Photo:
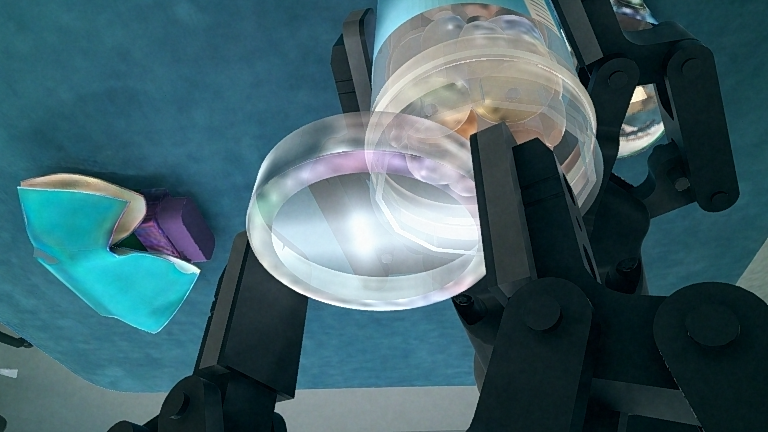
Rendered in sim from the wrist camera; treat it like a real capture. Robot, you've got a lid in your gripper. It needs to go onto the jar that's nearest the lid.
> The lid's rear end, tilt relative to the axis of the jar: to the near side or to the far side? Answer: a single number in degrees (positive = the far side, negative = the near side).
0

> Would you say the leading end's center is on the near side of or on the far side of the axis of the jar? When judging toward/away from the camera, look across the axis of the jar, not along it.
Far side

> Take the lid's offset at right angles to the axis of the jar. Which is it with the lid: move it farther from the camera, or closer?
Move it closer to the camera, 2.0 mm.
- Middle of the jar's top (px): [486, 189]
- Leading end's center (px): [377, 208]
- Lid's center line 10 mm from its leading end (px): [375, 242]
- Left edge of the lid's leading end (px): [260, 214]
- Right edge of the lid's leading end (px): [499, 203]
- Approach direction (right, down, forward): [0.03, -0.76, 0.65]
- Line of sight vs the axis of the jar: 47 degrees
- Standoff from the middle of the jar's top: 2.4 mm
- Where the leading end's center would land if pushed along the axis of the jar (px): [377, 201]
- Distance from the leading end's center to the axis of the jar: 25.0 mm
